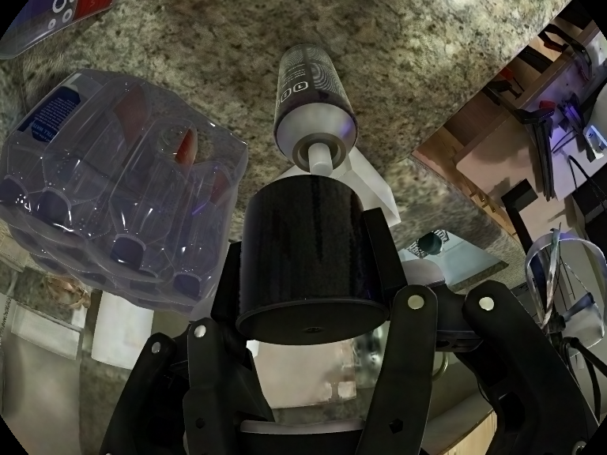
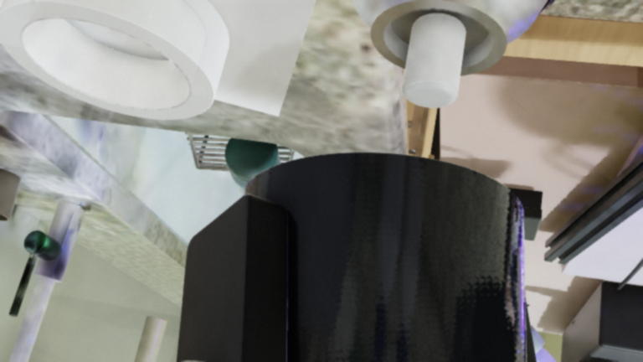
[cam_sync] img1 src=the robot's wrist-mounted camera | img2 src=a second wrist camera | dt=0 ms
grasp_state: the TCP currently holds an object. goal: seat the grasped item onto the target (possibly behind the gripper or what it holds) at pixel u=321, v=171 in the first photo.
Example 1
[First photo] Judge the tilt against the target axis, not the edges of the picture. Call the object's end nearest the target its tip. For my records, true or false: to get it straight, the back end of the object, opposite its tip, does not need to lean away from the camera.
False
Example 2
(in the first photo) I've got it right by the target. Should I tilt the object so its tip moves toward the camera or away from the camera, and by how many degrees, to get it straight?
Tip toward the camera, 6°
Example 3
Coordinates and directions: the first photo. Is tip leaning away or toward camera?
away
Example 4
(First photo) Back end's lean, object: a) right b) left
a
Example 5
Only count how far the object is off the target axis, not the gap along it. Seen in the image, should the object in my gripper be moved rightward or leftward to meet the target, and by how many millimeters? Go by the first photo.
Rightward, 9.9 mm
